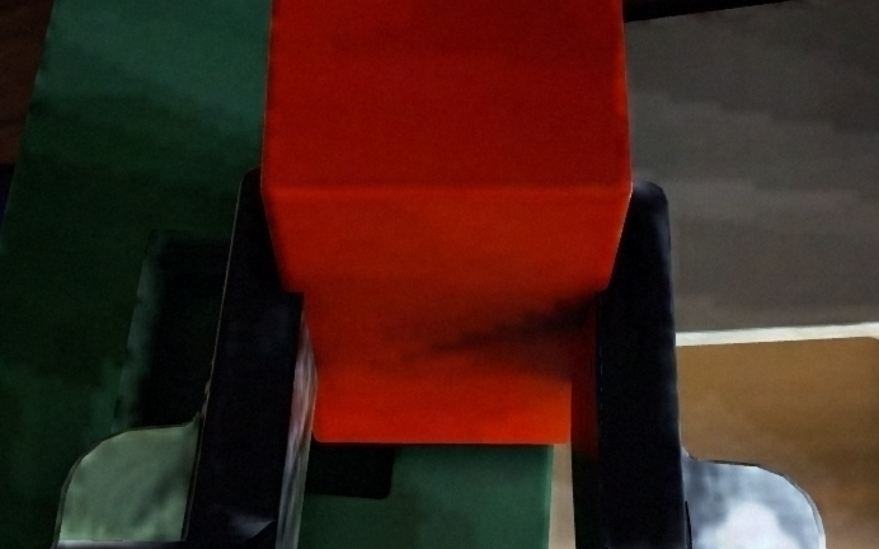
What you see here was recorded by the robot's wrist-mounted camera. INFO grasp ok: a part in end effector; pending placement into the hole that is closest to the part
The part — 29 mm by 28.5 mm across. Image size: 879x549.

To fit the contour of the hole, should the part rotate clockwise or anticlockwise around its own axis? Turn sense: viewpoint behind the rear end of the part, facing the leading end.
clockwise
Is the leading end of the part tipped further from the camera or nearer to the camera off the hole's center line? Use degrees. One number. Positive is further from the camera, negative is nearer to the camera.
1
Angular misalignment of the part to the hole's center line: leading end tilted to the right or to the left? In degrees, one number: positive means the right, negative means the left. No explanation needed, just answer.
0
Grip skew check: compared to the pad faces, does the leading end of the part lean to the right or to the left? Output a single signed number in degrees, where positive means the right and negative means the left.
0
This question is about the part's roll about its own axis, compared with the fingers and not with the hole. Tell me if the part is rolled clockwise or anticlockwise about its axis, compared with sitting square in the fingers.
anticlockwise
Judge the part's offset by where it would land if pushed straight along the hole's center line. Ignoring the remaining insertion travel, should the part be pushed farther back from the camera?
Yes.
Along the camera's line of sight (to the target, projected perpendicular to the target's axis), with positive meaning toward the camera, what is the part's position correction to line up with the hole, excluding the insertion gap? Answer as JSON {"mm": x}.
{"mm": -4}
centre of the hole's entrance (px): (264, 356)
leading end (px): (442, 329)
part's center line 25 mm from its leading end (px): (443, 231)
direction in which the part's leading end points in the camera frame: [0.03, 0.42, 0.91]
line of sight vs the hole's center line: 24°
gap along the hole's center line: 9 mm
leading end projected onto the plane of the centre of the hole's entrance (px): (442, 360)
